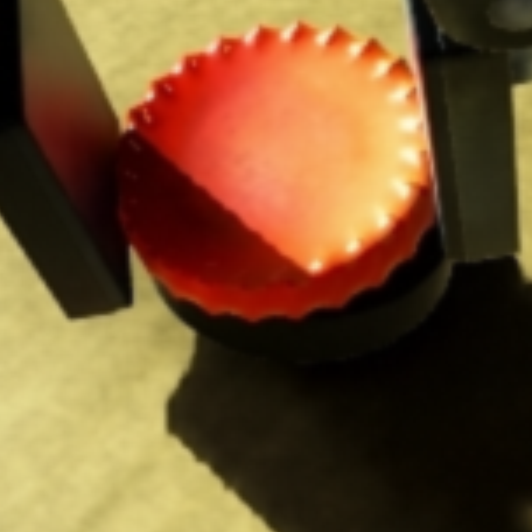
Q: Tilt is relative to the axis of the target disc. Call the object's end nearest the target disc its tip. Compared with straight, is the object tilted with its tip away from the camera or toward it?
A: It's tilted with its tip away from the camera.
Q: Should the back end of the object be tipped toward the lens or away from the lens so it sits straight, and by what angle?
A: Away from the lens, 11°
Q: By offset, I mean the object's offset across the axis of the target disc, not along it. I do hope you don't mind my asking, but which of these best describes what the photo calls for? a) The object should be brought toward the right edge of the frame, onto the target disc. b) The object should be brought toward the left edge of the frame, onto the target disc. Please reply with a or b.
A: a
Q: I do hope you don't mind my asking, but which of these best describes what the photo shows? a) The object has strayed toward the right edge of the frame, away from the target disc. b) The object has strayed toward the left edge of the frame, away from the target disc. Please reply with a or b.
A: b
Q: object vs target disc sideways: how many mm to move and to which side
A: 1.7 mm, right
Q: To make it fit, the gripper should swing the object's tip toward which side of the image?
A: Left
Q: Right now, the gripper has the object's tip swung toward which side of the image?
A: Right
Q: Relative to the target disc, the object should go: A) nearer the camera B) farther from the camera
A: B
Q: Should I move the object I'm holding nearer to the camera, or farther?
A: I should move it farther.
